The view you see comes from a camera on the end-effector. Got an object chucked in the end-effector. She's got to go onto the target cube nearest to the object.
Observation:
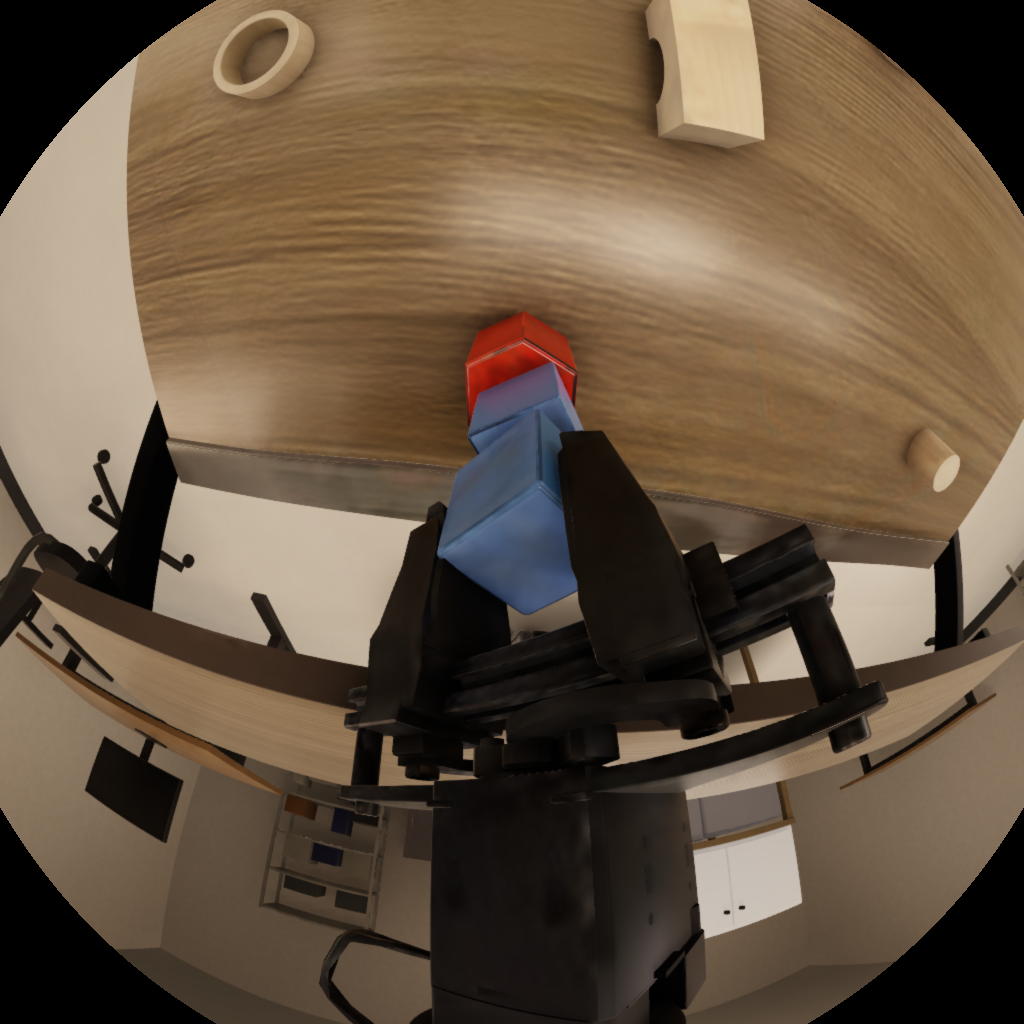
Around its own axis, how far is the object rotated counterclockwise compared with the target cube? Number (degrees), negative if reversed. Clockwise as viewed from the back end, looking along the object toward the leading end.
17
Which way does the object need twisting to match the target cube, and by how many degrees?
Clockwise, 17°
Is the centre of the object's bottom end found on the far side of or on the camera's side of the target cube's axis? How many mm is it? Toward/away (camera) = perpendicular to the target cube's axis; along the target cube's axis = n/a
0.1 mm to the far side
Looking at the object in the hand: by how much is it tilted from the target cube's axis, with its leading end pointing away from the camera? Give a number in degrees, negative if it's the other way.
-1
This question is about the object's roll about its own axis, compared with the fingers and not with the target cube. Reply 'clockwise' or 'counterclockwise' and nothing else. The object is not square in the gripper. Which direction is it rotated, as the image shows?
counterclockwise
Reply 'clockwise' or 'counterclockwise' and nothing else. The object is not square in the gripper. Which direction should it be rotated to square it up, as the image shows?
clockwise
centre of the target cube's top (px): [533, 459]
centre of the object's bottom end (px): [532, 478]
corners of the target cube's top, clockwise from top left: [463, 435], [560, 395], [598, 482], [511, 512]
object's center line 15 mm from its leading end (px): [532, 516]
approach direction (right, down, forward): [0.03, -0.64, 0.76]
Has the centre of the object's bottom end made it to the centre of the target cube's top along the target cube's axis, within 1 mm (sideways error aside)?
no
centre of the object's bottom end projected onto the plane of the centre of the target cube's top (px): [532, 459]
